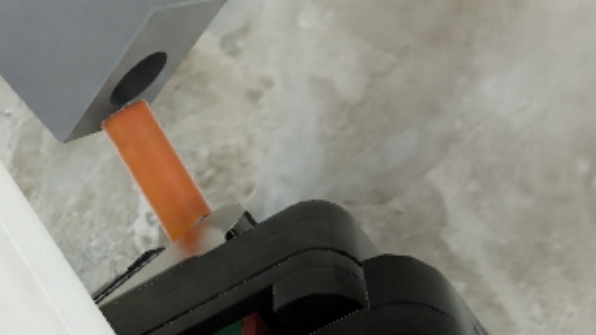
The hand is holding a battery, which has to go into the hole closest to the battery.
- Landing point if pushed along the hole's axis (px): (113, 101)
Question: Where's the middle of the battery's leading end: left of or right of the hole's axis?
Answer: Left
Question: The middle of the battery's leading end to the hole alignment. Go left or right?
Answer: Right
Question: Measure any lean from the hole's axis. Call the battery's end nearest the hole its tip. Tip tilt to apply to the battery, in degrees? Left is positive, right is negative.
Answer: +12.1°
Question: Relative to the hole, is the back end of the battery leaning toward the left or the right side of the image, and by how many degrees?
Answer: Toward the left side, 12.1 degrees
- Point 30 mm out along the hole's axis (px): (238, 184)
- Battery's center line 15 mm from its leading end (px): (159, 172)
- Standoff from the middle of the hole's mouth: 2.5 mm
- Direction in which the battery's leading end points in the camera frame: [-0.51, -0.85, 0.10]
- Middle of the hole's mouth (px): (138, 79)
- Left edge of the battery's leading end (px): (99, 123)
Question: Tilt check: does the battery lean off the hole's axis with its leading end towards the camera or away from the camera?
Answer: Towards
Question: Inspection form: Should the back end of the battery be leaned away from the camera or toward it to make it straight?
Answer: The back end should be leaned 13.6° toward the camera.
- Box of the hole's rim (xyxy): [109, 51, 167, 106]
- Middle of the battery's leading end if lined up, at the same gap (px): (146, 87)
